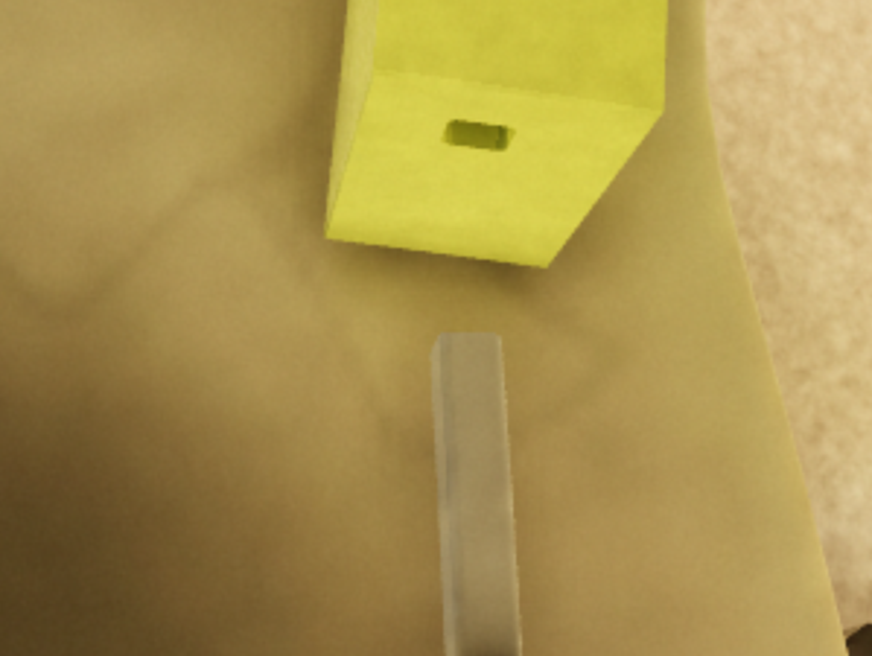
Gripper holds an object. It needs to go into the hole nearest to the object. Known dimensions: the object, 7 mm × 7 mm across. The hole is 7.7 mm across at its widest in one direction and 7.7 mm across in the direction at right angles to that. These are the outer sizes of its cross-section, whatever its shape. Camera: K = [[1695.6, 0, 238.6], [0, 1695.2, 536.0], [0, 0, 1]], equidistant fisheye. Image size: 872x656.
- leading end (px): (465, 345)
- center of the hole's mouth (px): (478, 135)
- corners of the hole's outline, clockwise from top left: (449, 118), (518, 128), (505, 152), (438, 143)
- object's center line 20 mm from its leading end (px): (475, 518)
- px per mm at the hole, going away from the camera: 3.3
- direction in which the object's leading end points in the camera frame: [-0.01, -0.95, 0.30]
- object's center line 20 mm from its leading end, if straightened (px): (448, 524)
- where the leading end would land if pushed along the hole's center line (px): (480, 150)
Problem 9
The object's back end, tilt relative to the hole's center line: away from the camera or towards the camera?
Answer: towards
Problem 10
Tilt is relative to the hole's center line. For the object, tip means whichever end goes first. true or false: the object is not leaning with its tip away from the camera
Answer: false
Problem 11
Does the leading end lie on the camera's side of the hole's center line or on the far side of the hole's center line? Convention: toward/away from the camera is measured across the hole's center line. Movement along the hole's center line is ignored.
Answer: far side
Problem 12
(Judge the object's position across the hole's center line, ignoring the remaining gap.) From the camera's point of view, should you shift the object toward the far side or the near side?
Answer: The near side
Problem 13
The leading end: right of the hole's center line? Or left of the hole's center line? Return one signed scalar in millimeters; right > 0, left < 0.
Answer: +0.4
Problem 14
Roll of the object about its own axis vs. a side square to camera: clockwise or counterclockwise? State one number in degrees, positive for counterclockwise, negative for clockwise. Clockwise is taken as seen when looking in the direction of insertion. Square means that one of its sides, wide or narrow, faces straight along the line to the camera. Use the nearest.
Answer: -13
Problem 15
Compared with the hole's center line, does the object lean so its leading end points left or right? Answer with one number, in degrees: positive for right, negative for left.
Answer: -8
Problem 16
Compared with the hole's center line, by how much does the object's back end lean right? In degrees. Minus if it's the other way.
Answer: +8
